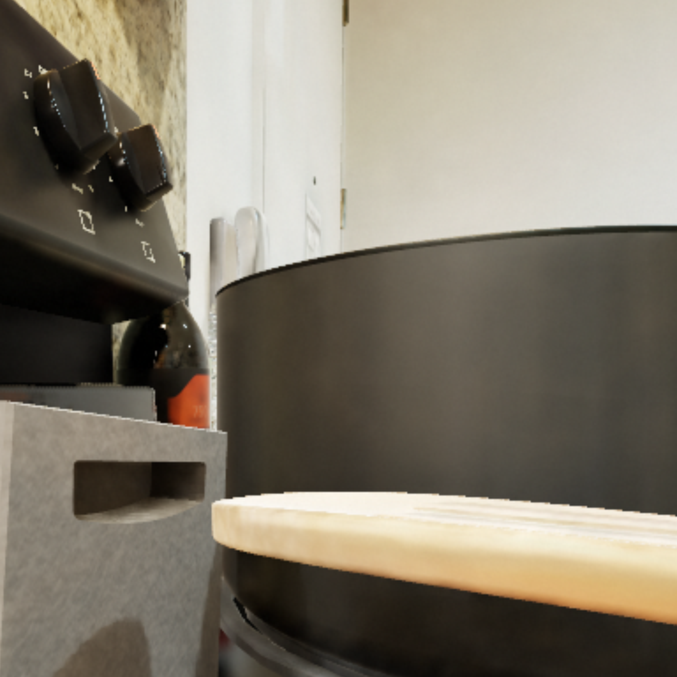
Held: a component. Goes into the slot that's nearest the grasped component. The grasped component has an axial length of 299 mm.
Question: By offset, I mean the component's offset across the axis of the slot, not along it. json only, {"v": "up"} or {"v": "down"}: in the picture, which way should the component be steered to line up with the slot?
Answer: {"v": "up"}
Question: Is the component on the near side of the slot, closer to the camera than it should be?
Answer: Yes
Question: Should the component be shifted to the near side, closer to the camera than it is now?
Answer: No
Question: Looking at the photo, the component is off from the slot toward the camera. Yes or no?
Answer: Yes
